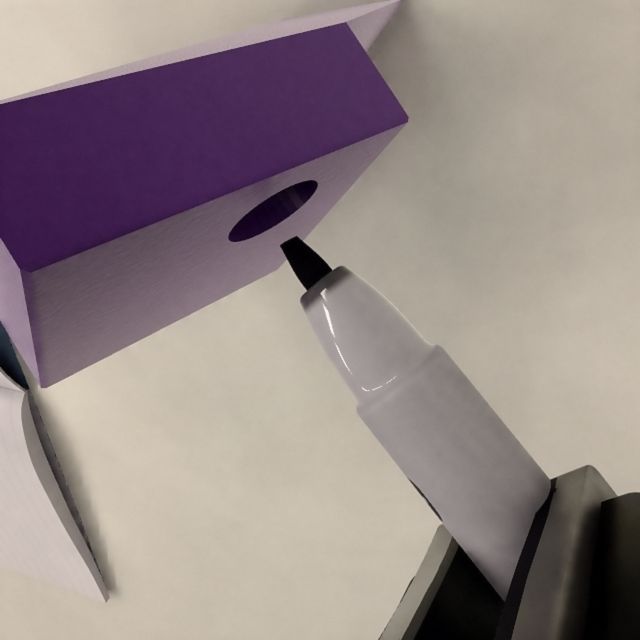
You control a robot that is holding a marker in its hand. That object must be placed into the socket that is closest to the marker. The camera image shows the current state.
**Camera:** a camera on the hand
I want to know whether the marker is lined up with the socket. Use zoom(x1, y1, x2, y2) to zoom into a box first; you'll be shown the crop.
zoom(150, 180, 490, 520)
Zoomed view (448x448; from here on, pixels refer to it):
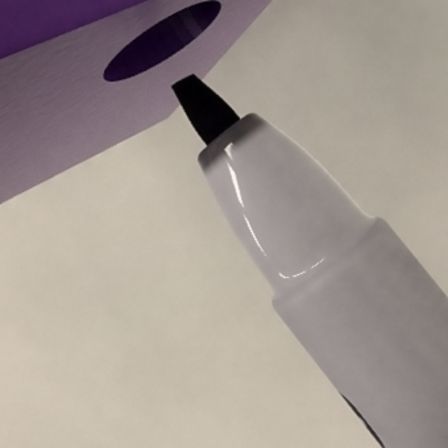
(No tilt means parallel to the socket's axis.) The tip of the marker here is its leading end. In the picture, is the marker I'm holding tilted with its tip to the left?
Yes
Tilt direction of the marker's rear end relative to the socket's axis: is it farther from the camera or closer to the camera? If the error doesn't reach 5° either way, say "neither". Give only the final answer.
neither
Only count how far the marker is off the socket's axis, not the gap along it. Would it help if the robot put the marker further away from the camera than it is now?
Yes
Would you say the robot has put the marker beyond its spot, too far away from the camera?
No
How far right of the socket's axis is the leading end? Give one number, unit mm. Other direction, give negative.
-1
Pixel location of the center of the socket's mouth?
(162, 42)
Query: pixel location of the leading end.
(178, 76)
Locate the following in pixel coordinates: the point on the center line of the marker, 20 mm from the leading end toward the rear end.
(287, 212)
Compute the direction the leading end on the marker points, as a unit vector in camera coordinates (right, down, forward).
[-0.62, -0.78, 0.02]
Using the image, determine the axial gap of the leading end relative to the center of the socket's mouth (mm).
5
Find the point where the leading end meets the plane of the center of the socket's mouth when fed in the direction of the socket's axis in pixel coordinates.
(156, 40)
